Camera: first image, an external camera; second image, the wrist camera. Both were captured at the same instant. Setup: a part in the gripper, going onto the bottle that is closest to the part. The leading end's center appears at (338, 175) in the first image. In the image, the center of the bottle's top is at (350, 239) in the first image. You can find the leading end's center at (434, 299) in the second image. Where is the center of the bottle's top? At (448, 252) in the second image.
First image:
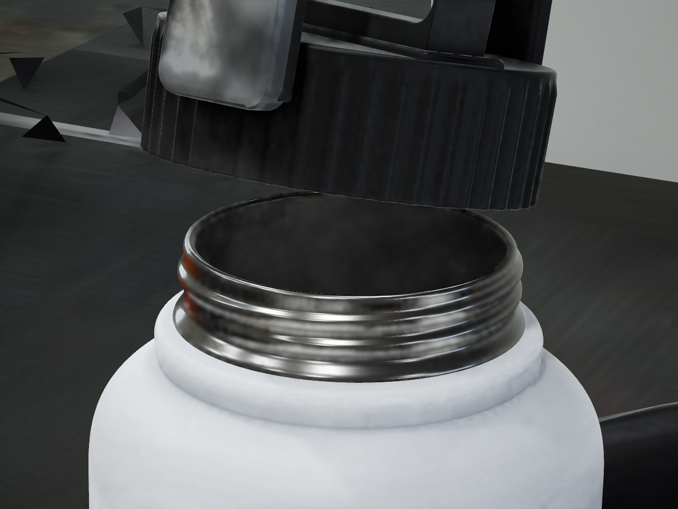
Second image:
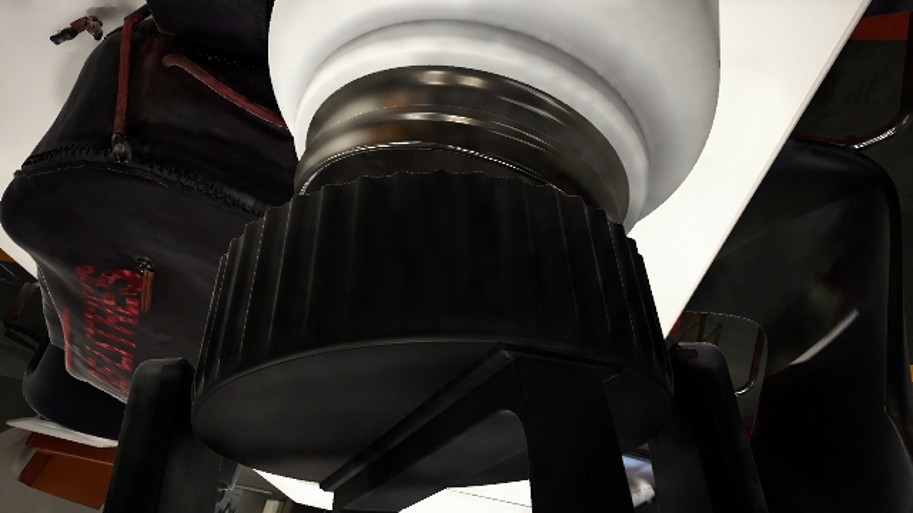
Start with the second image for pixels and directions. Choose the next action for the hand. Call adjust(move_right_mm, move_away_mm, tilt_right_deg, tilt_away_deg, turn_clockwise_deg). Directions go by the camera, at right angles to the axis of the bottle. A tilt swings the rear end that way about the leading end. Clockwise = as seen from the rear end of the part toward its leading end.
adjust(0.4, 2.7, -14, 3, 0)
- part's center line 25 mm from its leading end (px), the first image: (360, 30)
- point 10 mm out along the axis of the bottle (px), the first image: (352, 183)
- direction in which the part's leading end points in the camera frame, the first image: [-0.15, 0.98, 0.13]
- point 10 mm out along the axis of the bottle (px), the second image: (436, 301)
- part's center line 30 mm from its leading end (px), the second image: (438, 485)
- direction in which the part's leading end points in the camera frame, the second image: [-0.04, -0.85, 0.53]
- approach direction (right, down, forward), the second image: [0.20, -0.84, 0.51]
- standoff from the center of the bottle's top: 10.9 mm
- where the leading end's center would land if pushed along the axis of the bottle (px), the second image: (447, 244)
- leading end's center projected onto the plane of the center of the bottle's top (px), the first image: (337, 236)
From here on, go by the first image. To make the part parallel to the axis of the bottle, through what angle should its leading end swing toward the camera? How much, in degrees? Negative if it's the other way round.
-12
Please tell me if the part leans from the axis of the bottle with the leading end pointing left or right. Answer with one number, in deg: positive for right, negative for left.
-7
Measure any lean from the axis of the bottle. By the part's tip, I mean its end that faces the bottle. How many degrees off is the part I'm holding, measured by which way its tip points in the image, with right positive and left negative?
-7°
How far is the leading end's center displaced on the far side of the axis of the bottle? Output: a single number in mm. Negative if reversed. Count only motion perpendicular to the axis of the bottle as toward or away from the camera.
1.5
